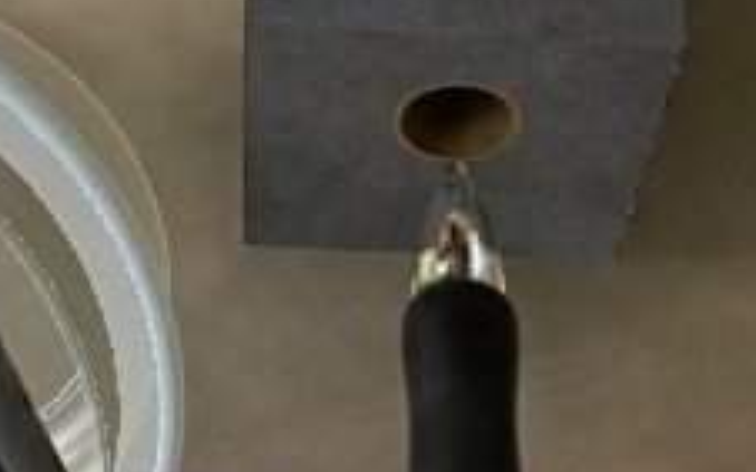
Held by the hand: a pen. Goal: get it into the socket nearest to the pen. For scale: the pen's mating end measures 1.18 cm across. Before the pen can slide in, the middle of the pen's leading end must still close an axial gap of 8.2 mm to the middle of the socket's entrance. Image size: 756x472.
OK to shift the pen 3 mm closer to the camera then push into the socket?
No. That move goes the wrong way. Swing the pen's rear end 3.5 deg farther from the camera, pivoting on its leading end. Shift the pen 3 mm farther from the camera. Then slide it straight in.
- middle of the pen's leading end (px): (454, 168)
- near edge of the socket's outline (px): (456, 86)
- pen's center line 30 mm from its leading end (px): (462, 410)
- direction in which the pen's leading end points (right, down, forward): [-0.02, -0.83, 0.55]
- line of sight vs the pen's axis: 49.6 deg
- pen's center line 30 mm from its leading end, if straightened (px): (460, 420)
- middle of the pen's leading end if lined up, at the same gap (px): (458, 184)
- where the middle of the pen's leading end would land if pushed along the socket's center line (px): (453, 107)
